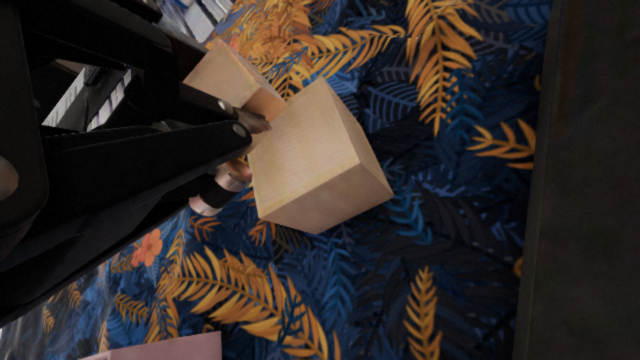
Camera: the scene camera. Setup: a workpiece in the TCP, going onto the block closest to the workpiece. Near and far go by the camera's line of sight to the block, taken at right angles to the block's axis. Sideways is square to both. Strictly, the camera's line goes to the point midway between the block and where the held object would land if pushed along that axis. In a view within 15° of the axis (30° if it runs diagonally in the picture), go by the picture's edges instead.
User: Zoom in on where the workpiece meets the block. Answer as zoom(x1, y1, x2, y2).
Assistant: zoom(170, 10, 450, 290)
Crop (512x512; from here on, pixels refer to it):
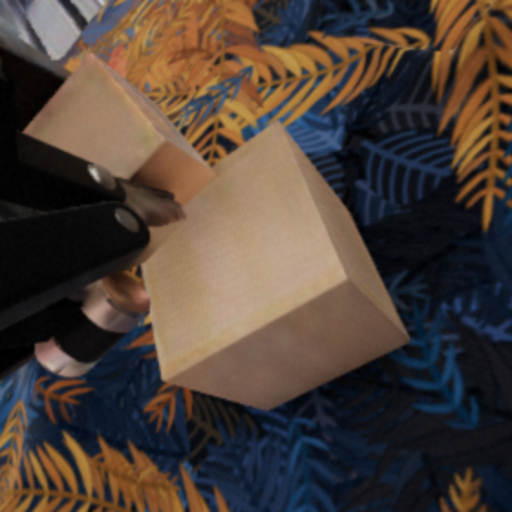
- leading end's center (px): (149, 174)
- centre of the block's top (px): (221, 245)
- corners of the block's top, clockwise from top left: (131, 221), (277, 117), (348, 278), (161, 382)
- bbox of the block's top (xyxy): [131, 117, 348, 382]
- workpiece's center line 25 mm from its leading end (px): (97, 148)
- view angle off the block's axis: 45°
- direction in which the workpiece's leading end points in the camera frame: [0.27, -0.01, 0.96]
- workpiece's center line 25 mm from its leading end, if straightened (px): (79, 121)
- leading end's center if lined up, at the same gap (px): (187, 220)
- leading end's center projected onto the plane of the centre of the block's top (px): (183, 201)
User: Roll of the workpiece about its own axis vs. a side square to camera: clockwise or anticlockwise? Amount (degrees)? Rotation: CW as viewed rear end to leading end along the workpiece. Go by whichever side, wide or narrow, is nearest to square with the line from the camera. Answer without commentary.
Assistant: clockwise, 22°
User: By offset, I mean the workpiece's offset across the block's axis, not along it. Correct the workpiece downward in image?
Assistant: Yes
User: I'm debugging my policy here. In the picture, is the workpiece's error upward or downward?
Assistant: Upward
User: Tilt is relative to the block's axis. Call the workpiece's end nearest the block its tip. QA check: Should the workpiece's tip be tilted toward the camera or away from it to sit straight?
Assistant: The tip should be tilted 24° toward the camera.
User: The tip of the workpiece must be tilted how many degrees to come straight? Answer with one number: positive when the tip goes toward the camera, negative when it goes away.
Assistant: +24°
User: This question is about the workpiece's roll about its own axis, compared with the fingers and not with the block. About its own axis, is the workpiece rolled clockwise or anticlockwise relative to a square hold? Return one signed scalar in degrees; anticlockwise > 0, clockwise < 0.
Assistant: 2
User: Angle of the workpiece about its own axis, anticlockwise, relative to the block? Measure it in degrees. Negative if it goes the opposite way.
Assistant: 14
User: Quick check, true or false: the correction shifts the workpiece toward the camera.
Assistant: True
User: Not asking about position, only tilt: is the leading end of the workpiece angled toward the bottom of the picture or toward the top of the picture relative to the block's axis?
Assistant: up
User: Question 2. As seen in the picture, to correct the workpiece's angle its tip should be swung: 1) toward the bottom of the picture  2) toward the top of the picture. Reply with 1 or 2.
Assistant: 1
